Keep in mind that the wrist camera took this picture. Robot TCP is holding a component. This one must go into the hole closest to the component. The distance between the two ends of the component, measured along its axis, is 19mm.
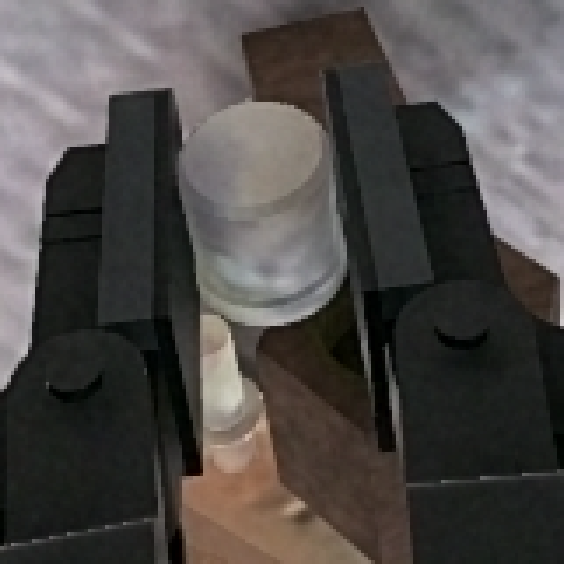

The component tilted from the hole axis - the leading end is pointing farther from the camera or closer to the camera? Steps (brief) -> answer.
If it were straight, the component would be seen about 45° from end-on
It's seen about 40° from end-on
Its tail end leans 45 - 40 = 5° closer to the camera, so its leading end points farther from the camera
=> Farther
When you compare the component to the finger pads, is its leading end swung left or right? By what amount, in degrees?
0°
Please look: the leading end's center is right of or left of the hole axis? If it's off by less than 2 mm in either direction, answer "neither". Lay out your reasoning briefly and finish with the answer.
Leading end at (271, 264), hole at (408, 310)
Gap along the axis ≈ 11.3 mm
Pushed straight in, it lands at (283, 332)
Its miss has a component of 127.2 px left
Scale that way ≈ 8.6 px/mm
Offset = 127.2 / 8.6 = 14.8 mm
=> Left
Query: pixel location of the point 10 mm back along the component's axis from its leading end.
(261, 205)
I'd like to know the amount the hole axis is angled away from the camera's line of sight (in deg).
43
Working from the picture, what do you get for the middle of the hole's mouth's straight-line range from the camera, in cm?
19.3 cm
